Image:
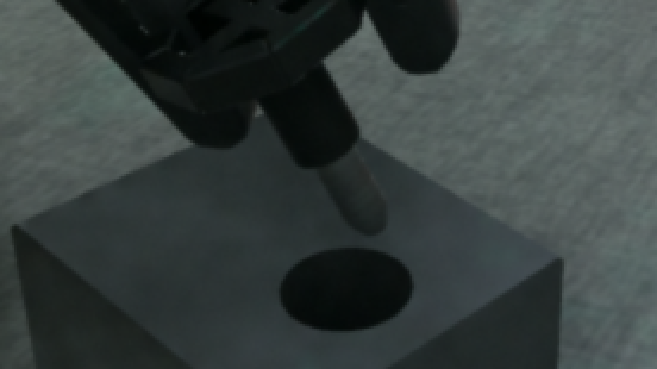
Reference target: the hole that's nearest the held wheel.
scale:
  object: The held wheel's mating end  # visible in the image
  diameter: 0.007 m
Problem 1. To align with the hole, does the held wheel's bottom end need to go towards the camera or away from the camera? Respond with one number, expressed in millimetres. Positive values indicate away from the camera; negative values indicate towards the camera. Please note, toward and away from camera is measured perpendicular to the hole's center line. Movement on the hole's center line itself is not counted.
-4.9

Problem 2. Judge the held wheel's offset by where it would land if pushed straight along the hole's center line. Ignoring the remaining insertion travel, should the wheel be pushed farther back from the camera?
No.

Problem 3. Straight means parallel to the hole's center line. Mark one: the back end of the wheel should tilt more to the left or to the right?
right

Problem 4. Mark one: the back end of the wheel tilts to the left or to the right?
left
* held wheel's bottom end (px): (376, 228)
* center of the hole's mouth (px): (346, 287)
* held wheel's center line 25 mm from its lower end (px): (260, 29)
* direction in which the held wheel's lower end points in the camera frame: [0.33, 0.79, 0.52]
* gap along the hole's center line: 3.3 mm
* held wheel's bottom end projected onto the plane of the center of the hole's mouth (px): (376, 254)
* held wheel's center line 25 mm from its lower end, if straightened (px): (370, 7)
